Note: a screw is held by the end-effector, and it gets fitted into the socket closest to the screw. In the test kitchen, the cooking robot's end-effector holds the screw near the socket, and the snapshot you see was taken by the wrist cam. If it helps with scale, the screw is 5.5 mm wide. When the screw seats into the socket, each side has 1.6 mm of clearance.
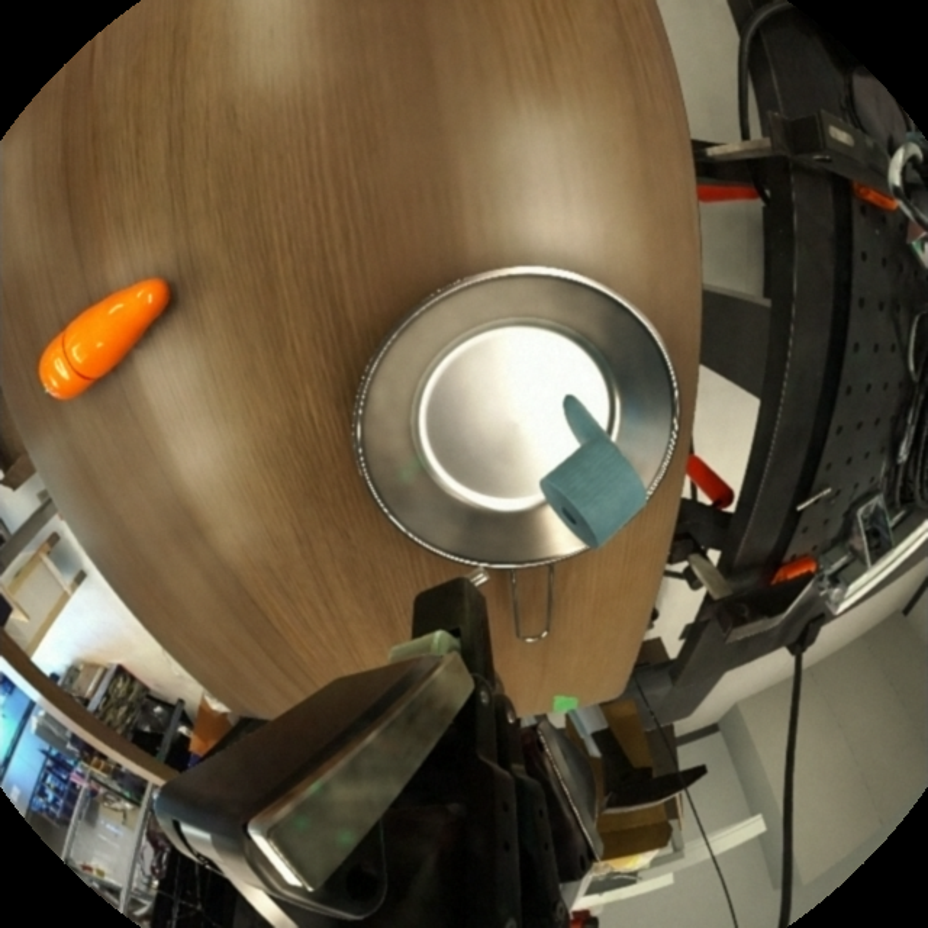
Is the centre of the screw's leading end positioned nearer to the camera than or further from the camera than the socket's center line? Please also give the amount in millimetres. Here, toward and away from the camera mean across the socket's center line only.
Unclear from this view: probably between 10.0 mm nearer and 1.0 mm further. A closer look or another angle would help.
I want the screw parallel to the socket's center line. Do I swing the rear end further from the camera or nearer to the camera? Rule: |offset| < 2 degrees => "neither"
Nearer
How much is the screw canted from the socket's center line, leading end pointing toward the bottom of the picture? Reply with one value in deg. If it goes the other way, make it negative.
+6
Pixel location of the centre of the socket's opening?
[568, 515]
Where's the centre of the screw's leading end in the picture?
[485, 573]
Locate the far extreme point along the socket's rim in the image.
[566, 517]
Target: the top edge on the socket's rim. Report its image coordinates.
[560, 505]
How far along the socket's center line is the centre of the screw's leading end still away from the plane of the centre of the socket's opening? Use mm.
34.9 mm
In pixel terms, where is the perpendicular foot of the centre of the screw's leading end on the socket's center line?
[490, 579]
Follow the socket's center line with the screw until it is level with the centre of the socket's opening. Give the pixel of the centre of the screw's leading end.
[564, 508]
